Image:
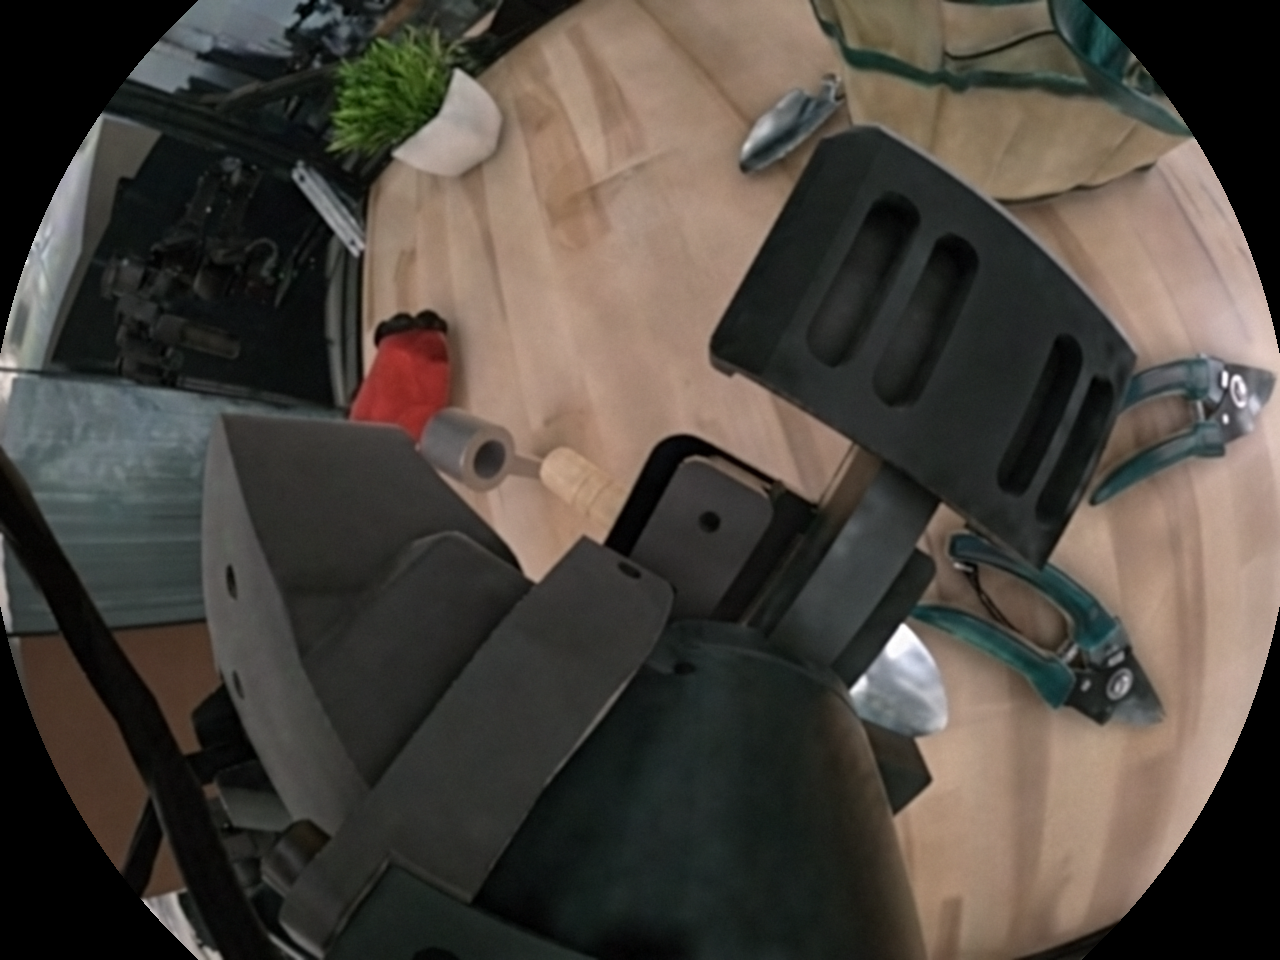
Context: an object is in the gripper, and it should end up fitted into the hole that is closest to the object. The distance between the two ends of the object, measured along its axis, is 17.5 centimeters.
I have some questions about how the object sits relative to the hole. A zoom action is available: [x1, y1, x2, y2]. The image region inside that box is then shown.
[410, 340, 660, 590]
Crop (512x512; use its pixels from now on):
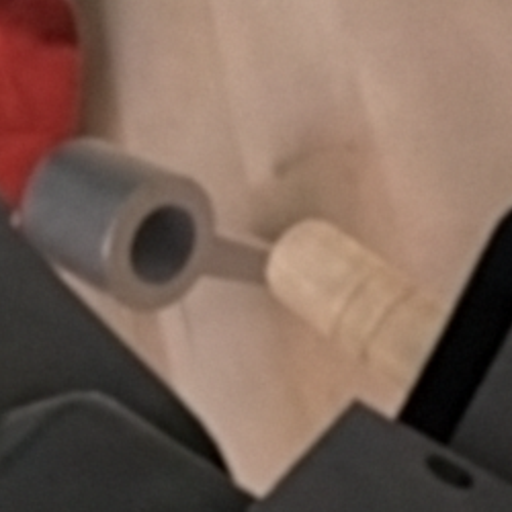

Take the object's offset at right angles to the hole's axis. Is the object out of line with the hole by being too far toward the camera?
No

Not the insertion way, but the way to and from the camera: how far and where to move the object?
1.0 mm closer to the camera

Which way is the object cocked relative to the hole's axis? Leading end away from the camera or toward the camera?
Toward

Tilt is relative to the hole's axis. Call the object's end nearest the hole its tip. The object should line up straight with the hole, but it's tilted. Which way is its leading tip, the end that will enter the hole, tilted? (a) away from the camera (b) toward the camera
b

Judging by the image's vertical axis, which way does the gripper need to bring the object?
Down
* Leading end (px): [290, 251]
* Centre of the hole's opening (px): [163, 245]
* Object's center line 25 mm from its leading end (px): [389, 323]
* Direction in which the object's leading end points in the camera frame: [-0.78, -0.52, 0.35]
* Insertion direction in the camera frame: [-0.83, -0.33, 0.45]
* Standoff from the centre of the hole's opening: 30.4 mm
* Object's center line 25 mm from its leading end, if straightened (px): [395, 296]
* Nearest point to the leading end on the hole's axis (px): [266, 295]
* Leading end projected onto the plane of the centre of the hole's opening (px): [185, 205]
